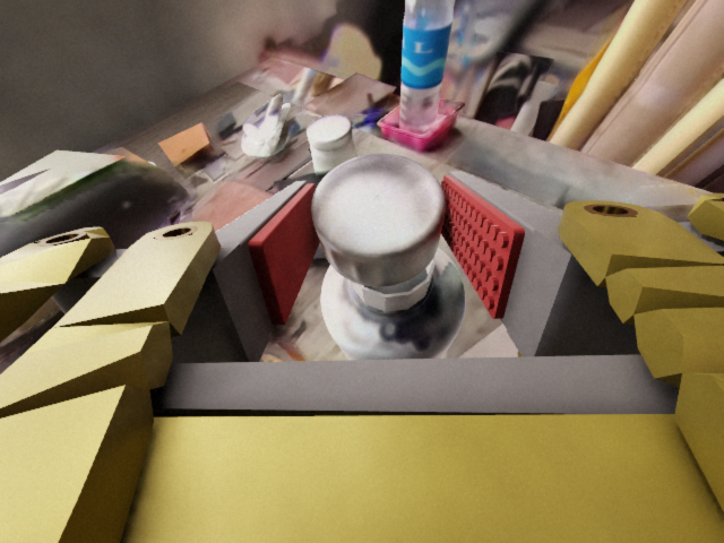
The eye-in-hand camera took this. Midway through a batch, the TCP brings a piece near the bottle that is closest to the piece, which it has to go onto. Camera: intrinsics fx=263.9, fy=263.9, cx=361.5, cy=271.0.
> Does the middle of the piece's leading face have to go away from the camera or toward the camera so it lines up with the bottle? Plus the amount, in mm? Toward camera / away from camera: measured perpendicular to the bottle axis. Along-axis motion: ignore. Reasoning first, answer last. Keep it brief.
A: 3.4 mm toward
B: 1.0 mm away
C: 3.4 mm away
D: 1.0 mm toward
Bottom at (379, 234), bottle at (390, 257)
Gap along the axis ≈ 19.0 mm
Pushed straight on, it lands at (380, 259)
Its miss has a component of 1.8 px toward the camera
Scale that way ≈ 1.74 px/mm
Offset = 1.8 / 1.74 = 1.0 mm
Answer: B
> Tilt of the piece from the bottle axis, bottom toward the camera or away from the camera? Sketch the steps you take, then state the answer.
Bottom at (379, 234)
20 mm back along its center line: (378, 201)
If it were straight, that would be at (377, 198)
The difference has a component of 3.3 px toward the camera
At about 2.04 px/mm, that's 3.3 / 2.04 = 1.6 mm
Its rear end leans asin(1.6 / 20) = 5° that way, so its bottom points away from the camera
Answer: away
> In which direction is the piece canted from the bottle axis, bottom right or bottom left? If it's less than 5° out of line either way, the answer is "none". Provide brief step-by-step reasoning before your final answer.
Bottom at (379, 234)
20 mm back along its center line: (378, 201)
If it were straight, that would be at (377, 198)
The difference has a component of 0.8 px right
At about 2.86 px/mm, that's 0.8 / 2.86 = 0.3 mm
Its rear end leans asin(0.3 / 20) = 1° that way, so its bottom points left
Answer: none
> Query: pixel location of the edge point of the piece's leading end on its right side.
(438, 232)
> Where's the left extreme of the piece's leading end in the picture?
(322, 236)
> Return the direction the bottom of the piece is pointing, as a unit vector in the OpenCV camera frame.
[0.08, 0.45, 0.89]
